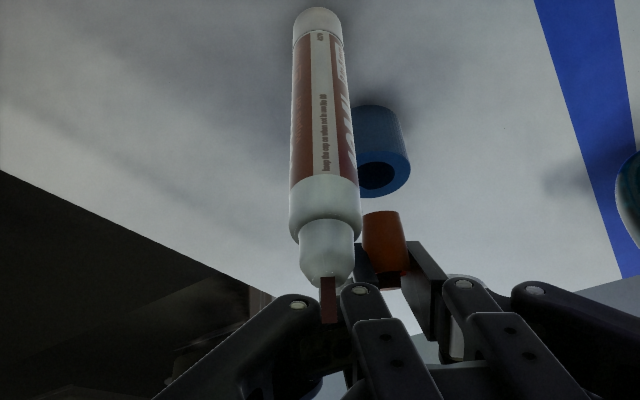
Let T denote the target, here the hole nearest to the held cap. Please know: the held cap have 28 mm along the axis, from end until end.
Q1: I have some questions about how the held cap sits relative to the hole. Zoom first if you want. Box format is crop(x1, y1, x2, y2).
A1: crop(290, 100, 510, 320)
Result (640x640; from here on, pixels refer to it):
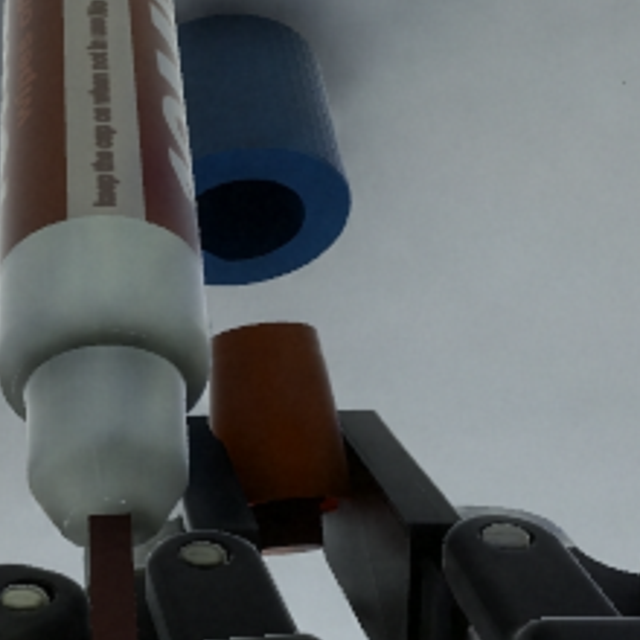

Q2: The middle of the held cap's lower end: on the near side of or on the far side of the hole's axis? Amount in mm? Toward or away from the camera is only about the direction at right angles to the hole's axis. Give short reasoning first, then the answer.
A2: Leading end at (263,337), hole at (241,221)
Gap along the axis ≈ 24.3 mm
Pushed straight in, it lands at (239,200)
Its miss has a component of 21.1 px to the near side
Scale that way ≈ 4.28 px/mm
Offset = 21.1 / 4.28 = 4.9 mm
=> Near side, 4.9 mm

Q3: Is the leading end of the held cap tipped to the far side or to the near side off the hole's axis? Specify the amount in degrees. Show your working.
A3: If it were straight, the held cap would be seen about 57° from end-on
It's seen about 74° from end-on
Its back end leans 74 - 57 = 17° to the far side, so its leading end points to the near side
=> Near side, 17°

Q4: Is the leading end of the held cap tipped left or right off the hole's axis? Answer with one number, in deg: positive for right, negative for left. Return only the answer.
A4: 3
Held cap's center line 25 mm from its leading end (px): (285,524)
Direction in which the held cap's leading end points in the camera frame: [-0.07, -0.94, 0.32]
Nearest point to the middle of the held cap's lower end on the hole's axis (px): (264,357)
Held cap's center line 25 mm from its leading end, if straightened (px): (292,506)
